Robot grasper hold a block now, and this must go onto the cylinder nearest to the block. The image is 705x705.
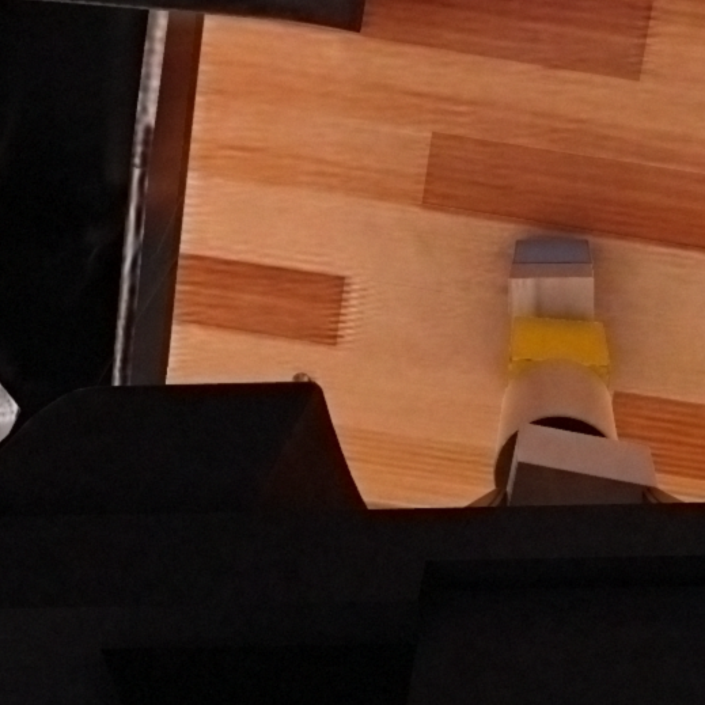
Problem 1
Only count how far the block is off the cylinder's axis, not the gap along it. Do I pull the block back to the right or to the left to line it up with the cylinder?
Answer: left
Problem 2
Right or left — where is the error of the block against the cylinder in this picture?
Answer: Right
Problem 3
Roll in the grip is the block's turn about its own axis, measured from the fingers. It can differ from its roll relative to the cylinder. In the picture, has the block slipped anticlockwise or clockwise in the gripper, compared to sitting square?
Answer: clockwise
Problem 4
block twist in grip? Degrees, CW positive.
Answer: +12.9°
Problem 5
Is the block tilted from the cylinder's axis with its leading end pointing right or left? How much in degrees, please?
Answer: 0.3 deg right
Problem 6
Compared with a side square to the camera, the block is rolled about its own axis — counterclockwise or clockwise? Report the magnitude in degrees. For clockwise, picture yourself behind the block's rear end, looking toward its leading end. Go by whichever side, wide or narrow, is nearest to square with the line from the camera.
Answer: 13.4 deg clockwise
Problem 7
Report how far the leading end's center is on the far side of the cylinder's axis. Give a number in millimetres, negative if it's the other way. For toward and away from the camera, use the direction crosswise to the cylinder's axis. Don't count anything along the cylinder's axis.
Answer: 1
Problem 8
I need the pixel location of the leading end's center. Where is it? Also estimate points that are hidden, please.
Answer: (572, 492)
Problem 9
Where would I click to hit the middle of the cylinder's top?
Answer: (557, 476)
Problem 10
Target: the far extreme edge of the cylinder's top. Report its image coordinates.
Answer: (560, 537)
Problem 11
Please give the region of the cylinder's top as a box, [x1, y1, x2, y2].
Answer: [492, 415, 622, 536]
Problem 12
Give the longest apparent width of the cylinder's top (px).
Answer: 131
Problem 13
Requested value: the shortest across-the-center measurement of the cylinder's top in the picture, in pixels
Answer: 122
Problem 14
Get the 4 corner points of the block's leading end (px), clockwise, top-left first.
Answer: (520, 420), (649, 445), (623, 562), (496, 538)
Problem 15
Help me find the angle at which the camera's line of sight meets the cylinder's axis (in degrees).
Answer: 34.1
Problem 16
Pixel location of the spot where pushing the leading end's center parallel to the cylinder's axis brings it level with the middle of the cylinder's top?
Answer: (571, 478)
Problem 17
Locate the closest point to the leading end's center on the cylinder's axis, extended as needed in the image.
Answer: (558, 490)
